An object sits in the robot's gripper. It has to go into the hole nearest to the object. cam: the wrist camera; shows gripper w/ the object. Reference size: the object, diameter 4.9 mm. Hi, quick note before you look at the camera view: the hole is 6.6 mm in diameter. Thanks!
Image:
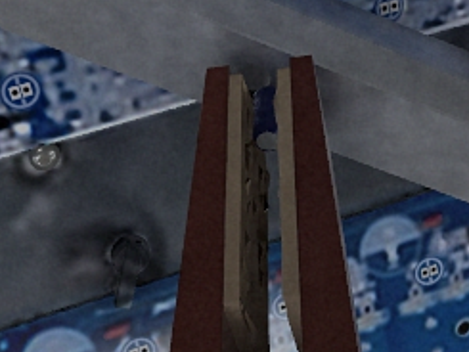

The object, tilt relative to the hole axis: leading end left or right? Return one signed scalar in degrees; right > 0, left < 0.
-5
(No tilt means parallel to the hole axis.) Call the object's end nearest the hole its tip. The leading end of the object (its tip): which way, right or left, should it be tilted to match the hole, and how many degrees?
Right, 5°
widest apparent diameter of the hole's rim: 40 px
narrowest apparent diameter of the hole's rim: 27 px
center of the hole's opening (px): (250, 77)
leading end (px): (269, 95)
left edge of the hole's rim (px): (230, 73)
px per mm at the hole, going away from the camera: 4.1
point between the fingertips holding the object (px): (271, 114)
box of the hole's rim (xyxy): [230, 63, 270, 90]
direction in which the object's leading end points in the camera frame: [-0.01, -0.56, 0.83]
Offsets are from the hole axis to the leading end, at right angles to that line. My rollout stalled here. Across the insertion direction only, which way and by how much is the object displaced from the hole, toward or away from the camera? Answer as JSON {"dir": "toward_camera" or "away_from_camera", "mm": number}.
{"dir": "away_from_camera", "mm": 1.2}
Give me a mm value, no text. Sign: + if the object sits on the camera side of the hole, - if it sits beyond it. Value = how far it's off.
-1.2
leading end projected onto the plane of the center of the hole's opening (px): (270, 85)
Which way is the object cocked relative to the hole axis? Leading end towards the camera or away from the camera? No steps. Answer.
away
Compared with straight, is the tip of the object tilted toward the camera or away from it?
The tip is tilted 10° away from the camera.
